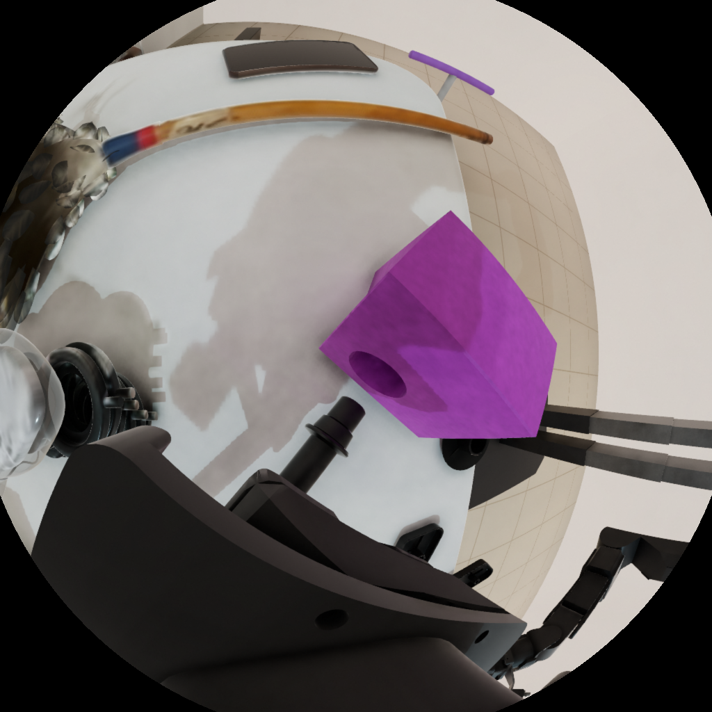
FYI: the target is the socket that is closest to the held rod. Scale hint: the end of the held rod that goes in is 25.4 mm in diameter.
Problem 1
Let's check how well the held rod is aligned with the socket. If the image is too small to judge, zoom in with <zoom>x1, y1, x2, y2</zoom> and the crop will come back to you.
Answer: <zoom>250, 310, 440, 500</zoom>
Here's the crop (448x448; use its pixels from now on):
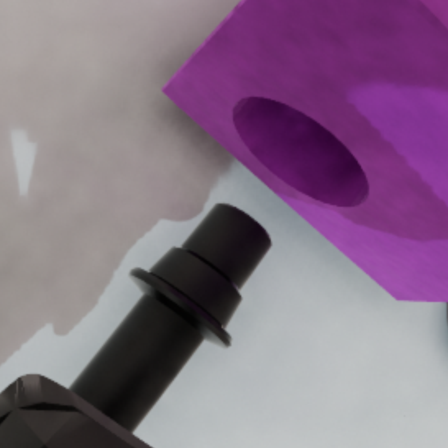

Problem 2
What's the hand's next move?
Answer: Shift the held rod 17.0 mm closer to the camera. Then guide it straight in.

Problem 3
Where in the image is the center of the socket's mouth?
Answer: [298, 155]

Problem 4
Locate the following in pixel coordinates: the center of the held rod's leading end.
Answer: [244, 223]

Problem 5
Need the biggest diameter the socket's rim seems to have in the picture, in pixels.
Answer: 162 px

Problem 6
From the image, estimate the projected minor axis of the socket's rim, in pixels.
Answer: 67 px

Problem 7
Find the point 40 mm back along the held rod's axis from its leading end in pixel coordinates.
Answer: [127, 375]

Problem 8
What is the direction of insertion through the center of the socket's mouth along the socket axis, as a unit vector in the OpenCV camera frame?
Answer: [0.57, -0.70, 0.42]

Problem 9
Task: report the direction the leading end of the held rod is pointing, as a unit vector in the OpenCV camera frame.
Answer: [0.57, -0.70, 0.42]

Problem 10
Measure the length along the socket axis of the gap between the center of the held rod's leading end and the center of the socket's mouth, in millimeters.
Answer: 12.5 mm

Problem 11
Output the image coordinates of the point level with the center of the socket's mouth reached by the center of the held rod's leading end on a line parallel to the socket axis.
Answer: [277, 179]
